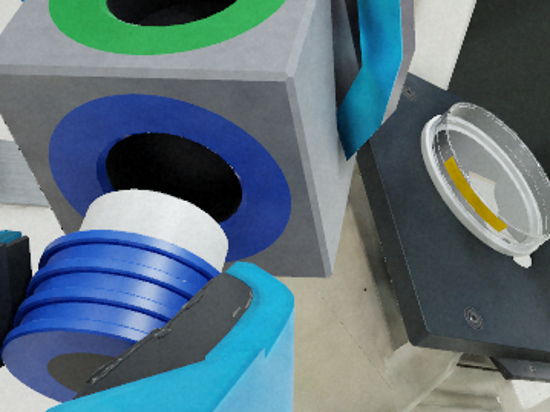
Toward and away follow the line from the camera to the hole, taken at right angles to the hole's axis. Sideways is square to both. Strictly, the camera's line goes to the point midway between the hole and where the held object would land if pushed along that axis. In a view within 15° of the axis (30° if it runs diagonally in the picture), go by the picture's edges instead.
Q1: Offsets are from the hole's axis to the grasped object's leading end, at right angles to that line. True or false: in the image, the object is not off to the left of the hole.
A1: True

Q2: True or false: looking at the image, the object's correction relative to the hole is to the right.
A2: False

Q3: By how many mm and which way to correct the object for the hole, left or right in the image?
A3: 1 mm left

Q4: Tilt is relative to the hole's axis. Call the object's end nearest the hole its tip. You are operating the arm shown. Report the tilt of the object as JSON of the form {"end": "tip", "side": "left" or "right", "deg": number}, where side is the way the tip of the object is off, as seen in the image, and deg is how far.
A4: {"end": "tip", "side": "left", "deg": 2}

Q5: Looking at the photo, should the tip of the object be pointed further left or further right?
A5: It should be pointed further right.

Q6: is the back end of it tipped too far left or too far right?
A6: right

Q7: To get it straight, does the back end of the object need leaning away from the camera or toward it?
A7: Toward the camera

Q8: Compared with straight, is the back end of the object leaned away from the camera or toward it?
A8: Away from the camera
